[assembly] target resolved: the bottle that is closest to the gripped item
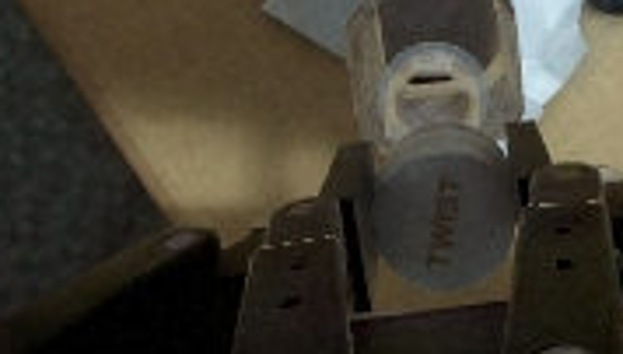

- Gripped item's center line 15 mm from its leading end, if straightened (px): (445, 217)

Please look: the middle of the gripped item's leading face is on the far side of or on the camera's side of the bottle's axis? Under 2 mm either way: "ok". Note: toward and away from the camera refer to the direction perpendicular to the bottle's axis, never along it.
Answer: Far side

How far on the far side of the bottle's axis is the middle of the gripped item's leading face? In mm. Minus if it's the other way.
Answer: 9.5
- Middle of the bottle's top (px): (431, 116)
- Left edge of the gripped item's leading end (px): (376, 188)
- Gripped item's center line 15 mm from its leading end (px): (445, 212)
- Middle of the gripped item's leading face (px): (445, 190)
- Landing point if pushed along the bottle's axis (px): (445, 151)
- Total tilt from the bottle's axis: 4°
